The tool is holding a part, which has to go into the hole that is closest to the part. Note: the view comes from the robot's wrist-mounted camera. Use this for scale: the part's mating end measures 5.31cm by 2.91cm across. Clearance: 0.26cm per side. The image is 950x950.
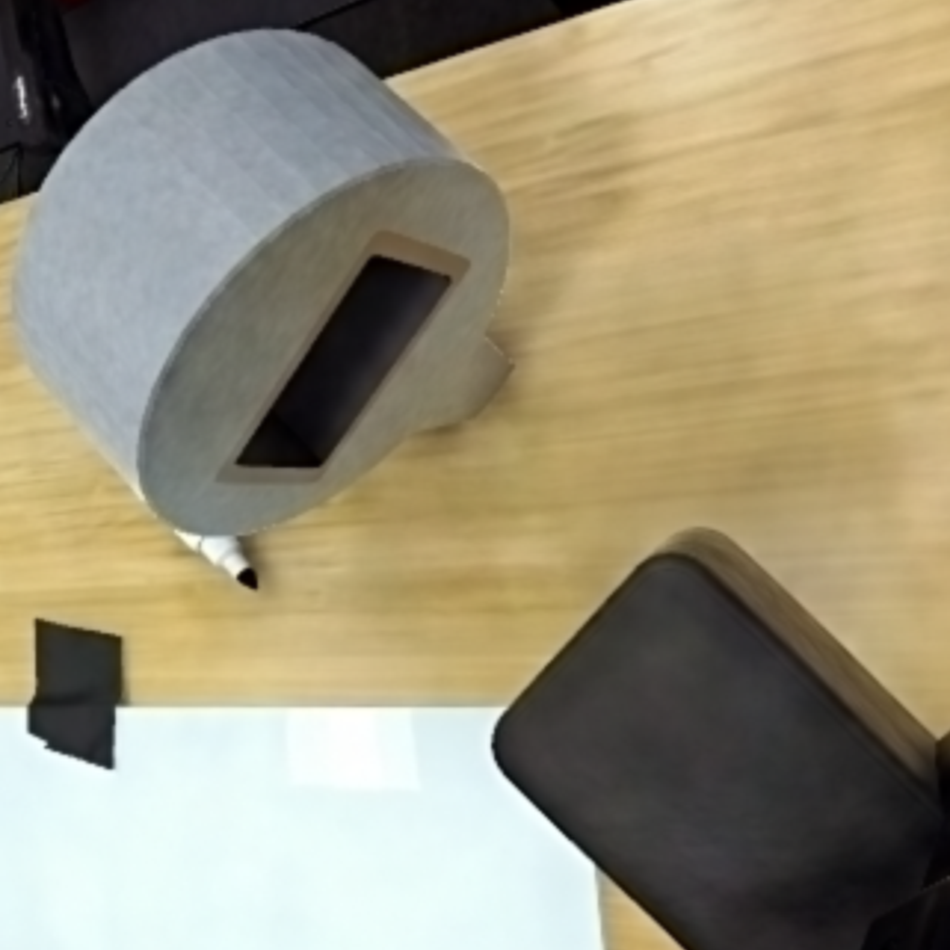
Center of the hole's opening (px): (344, 371)
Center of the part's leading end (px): (584, 622)
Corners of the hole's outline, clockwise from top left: (374, 248), (454, 278), (321, 467), (230, 469)
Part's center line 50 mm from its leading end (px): (798, 827)
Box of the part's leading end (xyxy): [492, 523, 680, 714]
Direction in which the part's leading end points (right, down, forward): [-0.71, -0.69, 0.16]
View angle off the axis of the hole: 62°
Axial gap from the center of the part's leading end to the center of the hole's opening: 82 mm
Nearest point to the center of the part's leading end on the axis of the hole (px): (600, 629)
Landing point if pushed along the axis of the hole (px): (293, 328)
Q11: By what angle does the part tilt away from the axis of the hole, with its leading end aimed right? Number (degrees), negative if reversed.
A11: -1
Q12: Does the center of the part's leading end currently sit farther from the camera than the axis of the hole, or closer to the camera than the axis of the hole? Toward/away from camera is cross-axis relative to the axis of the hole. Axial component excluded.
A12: Closer
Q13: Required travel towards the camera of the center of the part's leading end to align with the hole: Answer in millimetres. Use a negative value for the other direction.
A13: -27
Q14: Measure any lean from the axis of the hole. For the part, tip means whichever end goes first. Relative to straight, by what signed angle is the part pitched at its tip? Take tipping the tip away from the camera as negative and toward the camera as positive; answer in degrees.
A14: +4°
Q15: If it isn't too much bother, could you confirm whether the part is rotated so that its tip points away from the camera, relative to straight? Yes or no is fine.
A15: No
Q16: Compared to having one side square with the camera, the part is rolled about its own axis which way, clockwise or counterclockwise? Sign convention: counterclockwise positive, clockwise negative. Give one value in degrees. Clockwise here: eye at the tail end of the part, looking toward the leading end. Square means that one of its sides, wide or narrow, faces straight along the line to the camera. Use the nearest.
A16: 21
